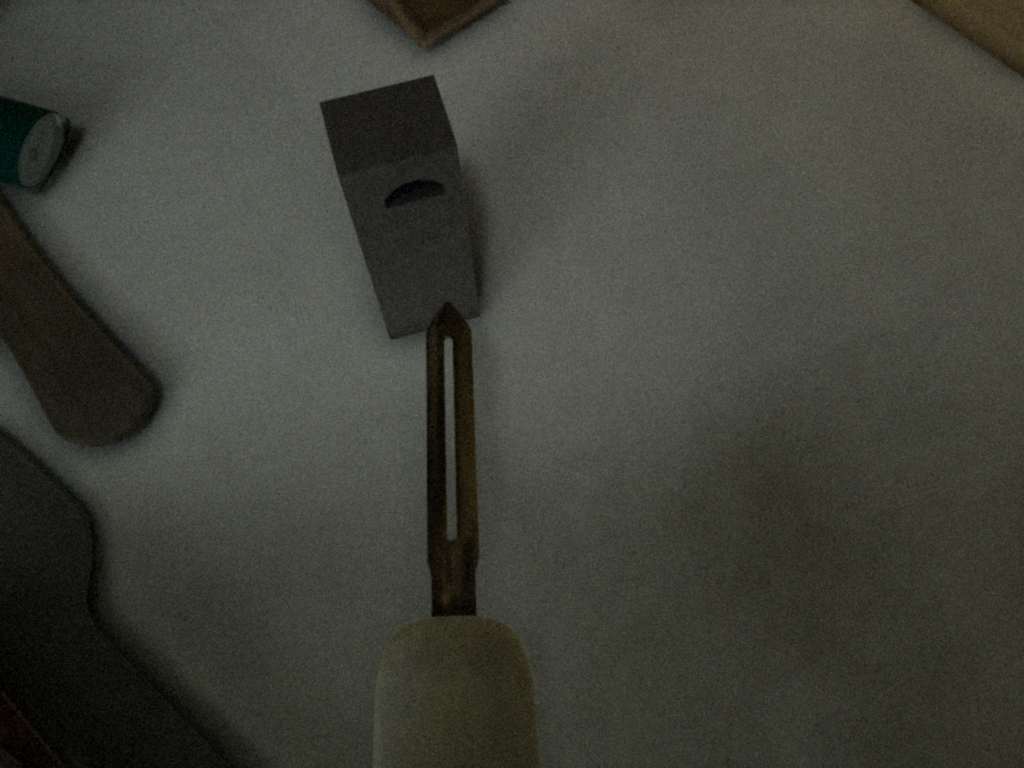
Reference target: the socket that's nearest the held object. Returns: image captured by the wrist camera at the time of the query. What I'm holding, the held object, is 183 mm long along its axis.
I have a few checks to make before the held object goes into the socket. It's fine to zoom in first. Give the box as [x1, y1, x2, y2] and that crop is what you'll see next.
[270, 60, 610, 400]
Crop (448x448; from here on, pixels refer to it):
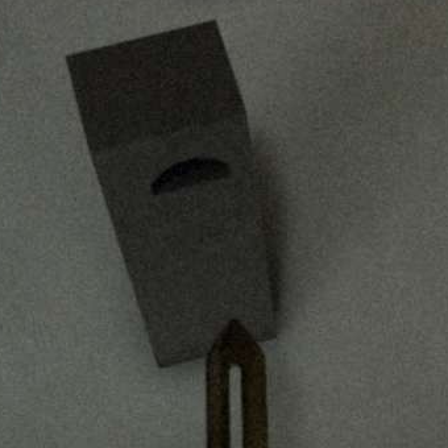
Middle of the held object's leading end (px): [234, 319]
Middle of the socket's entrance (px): [189, 173]
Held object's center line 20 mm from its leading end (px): [235, 425]
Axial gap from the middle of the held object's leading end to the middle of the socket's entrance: 31 mm
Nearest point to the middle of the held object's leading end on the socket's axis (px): [232, 318]
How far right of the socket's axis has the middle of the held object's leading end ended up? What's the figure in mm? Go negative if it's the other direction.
0
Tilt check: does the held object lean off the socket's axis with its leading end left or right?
Right
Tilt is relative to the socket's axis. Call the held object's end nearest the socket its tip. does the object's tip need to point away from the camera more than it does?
no
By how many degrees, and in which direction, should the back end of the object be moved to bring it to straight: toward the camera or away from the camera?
2.2°, away from the camera
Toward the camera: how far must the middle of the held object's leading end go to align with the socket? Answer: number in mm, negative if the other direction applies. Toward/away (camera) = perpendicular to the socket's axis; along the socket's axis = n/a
0
